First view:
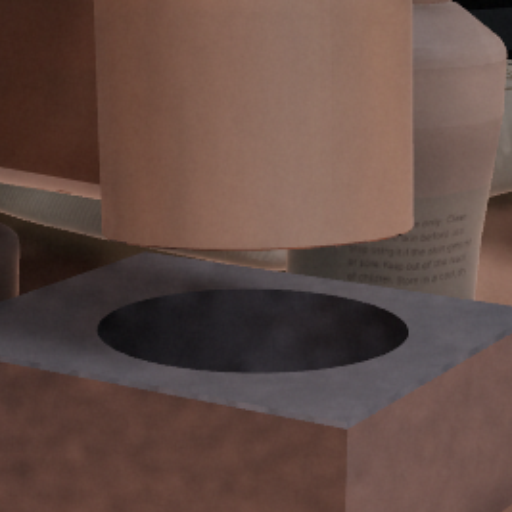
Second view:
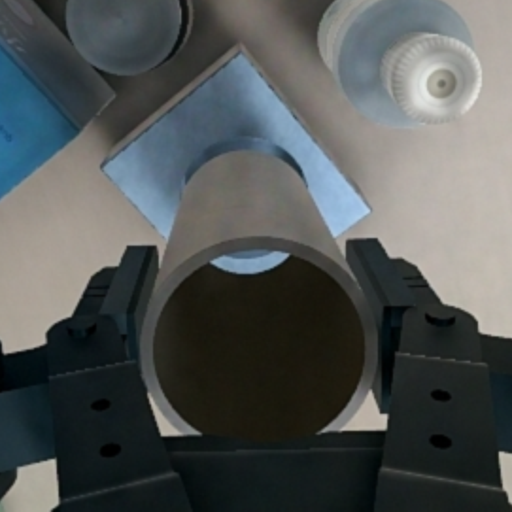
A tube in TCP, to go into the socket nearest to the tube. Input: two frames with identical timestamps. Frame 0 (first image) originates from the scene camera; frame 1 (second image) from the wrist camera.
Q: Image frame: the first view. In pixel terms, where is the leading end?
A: (257,229)

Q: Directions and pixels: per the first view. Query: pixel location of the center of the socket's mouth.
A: (252,327)

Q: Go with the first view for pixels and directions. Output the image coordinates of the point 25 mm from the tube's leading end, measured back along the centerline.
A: (253,54)

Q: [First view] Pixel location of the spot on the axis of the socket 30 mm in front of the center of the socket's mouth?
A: (254,124)

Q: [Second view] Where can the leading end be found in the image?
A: (245,216)

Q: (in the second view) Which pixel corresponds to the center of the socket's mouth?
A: (244,199)

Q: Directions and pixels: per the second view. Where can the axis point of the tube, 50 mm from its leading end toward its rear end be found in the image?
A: (250,266)

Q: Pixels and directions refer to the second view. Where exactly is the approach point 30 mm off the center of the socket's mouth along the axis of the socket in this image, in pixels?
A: (245,231)

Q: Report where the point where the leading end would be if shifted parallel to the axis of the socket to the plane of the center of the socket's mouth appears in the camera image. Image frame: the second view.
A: (245,201)

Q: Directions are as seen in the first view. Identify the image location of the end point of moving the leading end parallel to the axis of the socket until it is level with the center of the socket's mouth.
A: (256,328)

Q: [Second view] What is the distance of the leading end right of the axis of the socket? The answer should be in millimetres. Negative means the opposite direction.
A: 0.3

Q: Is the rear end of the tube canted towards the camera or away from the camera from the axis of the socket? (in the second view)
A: Towards

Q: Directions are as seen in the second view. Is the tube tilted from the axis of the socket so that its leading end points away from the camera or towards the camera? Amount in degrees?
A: Away, 6 degrees

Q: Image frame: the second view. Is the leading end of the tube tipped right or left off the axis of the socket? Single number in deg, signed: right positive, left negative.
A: -1

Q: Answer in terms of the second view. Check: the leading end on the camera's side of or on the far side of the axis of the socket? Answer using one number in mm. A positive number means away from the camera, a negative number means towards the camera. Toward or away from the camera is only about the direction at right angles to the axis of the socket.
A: 0.8

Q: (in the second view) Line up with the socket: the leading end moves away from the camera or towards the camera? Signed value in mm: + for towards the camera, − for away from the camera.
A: 0.8
